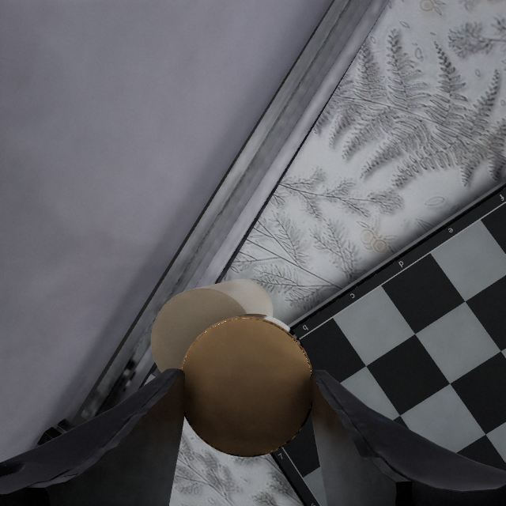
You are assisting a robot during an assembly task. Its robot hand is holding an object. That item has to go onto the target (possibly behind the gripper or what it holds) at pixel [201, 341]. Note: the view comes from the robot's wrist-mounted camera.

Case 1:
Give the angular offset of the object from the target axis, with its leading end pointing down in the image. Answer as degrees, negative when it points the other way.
5
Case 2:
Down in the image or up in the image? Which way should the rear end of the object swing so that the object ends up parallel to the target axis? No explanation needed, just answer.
down
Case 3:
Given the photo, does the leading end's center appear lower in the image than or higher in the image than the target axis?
lower
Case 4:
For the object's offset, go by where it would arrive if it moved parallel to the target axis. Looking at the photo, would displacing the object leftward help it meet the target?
Yes
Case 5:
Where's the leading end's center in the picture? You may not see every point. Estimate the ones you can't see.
[253, 368]
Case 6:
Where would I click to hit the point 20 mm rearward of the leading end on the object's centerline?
[249, 377]
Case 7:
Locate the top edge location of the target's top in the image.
[201, 288]
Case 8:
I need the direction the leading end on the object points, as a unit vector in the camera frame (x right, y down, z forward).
[0.07, 0.11, 0.99]
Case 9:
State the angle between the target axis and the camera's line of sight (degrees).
16 deg
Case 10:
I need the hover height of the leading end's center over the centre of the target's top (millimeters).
2.7 mm
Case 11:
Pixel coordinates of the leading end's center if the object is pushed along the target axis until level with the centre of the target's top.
[254, 366]
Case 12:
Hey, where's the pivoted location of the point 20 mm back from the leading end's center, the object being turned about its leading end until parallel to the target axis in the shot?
[247, 381]
